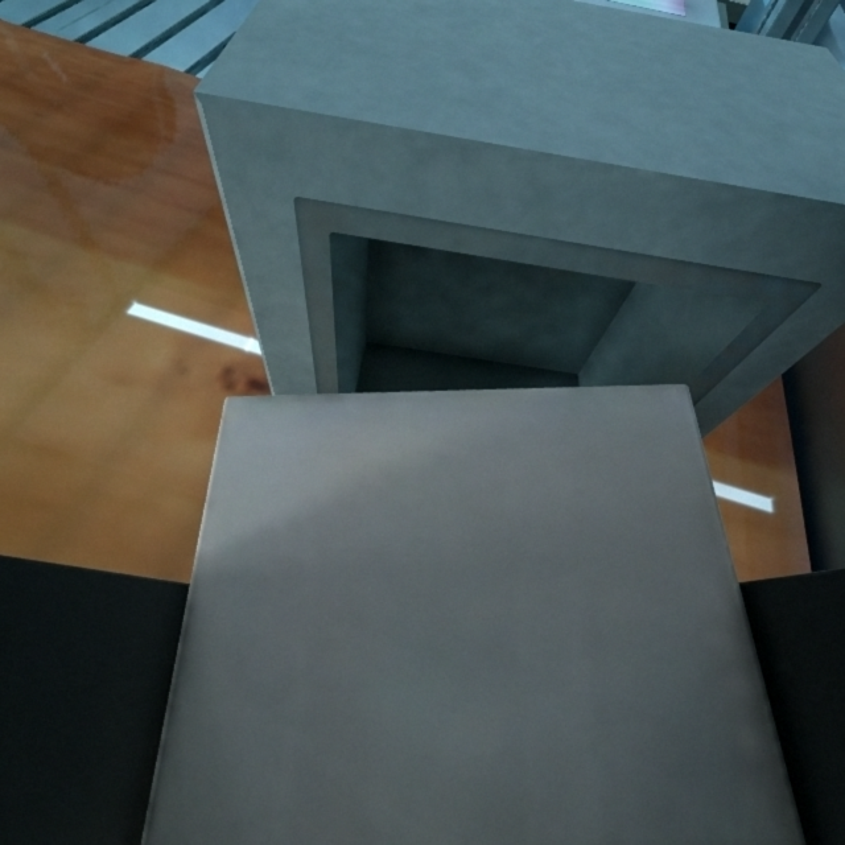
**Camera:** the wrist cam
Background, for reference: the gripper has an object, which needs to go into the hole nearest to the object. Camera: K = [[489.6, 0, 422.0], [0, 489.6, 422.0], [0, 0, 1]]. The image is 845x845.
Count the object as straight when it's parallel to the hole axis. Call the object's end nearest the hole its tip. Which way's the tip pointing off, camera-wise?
Toward the camera.

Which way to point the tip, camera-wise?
Away from the camera.

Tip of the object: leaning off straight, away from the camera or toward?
Toward

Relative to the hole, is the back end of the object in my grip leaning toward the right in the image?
Yes

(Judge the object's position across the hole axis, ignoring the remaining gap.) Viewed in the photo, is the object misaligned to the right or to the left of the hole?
Left

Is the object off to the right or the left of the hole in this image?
The left

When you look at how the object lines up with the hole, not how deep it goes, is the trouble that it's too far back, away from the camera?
Yes

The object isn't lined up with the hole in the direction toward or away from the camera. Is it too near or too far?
Too far

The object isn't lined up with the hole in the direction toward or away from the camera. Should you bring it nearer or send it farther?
Nearer

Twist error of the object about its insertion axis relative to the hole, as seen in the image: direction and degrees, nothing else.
counterclockwise 9°
